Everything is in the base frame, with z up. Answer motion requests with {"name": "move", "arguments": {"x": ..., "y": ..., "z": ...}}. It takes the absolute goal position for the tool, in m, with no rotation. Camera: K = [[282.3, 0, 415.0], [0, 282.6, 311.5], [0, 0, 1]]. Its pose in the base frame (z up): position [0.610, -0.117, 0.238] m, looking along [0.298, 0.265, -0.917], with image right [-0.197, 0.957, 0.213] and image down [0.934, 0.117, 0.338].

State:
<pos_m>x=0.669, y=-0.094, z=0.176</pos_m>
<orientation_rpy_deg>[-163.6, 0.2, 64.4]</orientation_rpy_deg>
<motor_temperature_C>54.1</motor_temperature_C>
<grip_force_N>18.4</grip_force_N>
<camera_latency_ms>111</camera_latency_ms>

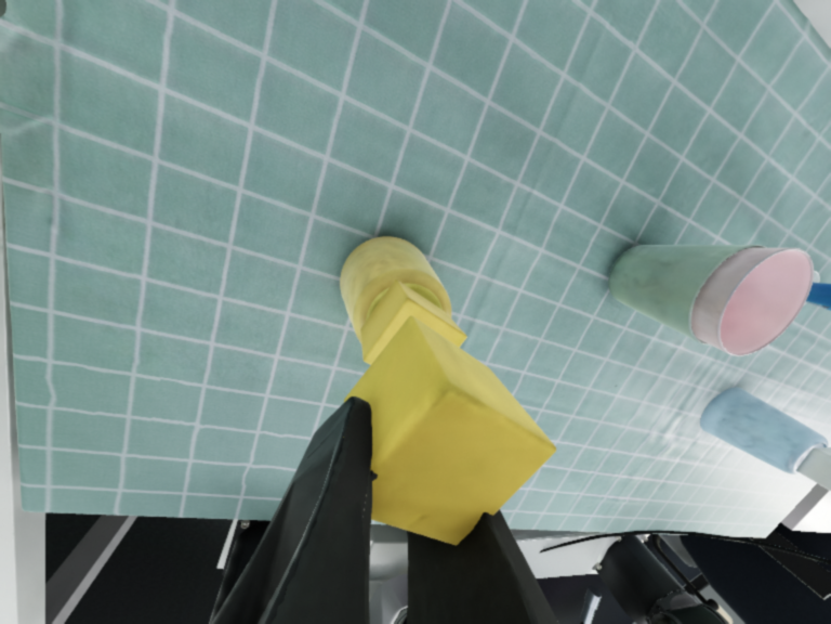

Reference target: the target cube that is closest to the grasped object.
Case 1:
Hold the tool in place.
{"name": "move", "arguments": {"x": 0.669, "y": -0.094, "z": 0.176}}
